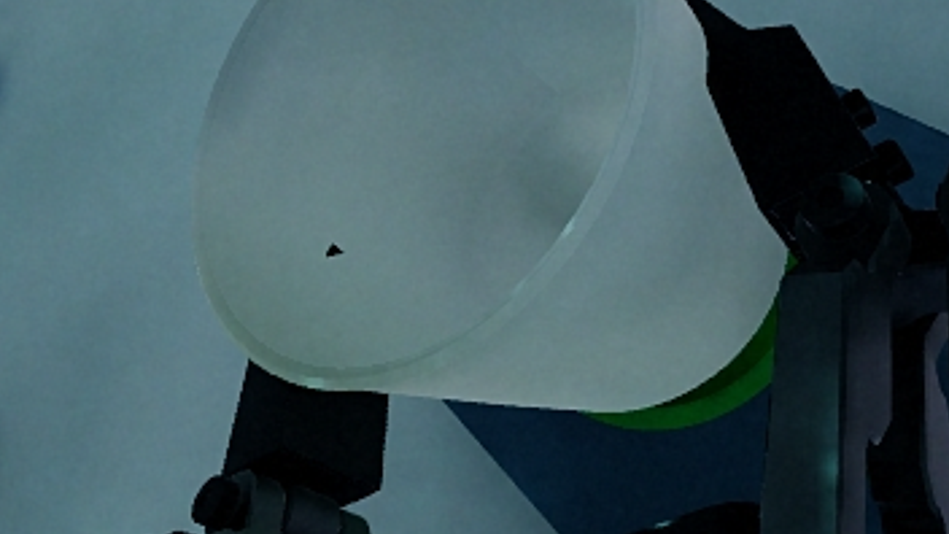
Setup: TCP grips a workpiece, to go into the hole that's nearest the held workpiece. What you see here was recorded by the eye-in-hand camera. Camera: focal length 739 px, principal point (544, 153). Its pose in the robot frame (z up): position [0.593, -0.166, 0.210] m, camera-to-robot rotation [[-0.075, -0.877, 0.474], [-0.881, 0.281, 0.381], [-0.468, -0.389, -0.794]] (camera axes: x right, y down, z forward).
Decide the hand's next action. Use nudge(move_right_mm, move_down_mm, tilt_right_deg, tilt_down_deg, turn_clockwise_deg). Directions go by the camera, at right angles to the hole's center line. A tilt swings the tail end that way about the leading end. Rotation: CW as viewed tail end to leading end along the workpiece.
nudge(-4.4, -6.1, 2, -2, 0)

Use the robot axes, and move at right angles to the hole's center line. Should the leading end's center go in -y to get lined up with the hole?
No

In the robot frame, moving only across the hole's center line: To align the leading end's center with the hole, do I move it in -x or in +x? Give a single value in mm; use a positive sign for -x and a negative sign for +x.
-6

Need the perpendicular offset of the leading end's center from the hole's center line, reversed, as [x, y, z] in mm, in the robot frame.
[6.4, 3.9, 0.0]

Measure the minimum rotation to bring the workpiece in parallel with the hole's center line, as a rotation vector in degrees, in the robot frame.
[3, 2, 0]

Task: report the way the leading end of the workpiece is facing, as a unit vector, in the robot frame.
[0.03, -0.05, -1.00]
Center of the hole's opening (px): (648, 248)
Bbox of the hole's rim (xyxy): [516, 111, 806, 408]
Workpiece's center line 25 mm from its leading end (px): (564, 197)
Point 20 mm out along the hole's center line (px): (618, 224)
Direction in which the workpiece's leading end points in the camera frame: [0.51, 0.35, 0.79]
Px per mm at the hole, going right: 3.7
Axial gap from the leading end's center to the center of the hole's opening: 31 mm
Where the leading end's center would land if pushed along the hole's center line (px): (666, 268)
